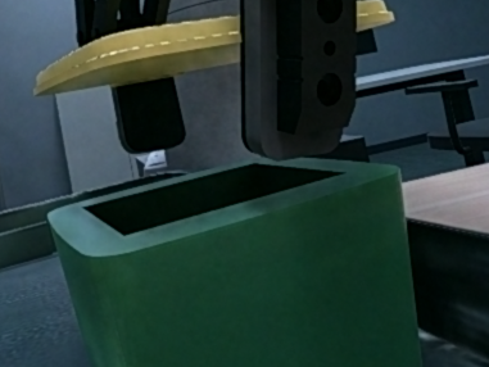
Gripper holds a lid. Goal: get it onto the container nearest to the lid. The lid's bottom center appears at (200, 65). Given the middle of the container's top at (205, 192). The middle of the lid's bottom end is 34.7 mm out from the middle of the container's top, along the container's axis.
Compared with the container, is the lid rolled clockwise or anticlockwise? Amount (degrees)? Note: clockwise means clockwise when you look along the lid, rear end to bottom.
Anticlockwise, 8°
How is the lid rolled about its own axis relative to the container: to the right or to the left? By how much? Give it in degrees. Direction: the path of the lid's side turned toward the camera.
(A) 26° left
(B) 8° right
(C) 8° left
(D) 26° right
B
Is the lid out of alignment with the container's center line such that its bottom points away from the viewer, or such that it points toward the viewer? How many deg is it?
0°
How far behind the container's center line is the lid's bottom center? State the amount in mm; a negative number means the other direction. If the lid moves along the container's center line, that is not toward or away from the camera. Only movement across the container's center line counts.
+4.1
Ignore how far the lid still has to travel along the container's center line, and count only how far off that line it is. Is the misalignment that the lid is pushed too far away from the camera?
Yes
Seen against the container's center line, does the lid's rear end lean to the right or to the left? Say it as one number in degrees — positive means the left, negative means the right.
0
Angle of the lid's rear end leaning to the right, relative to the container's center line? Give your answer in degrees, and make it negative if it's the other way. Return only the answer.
0
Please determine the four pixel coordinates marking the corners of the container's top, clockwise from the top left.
(40, 210), (269, 154), (428, 167), (77, 267)
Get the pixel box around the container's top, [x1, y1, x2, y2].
[40, 154, 428, 267]
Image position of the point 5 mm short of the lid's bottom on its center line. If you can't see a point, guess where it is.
(197, 48)
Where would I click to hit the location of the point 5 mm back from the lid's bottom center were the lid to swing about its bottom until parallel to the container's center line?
(197, 48)
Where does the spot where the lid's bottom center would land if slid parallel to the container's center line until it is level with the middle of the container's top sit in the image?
(224, 185)
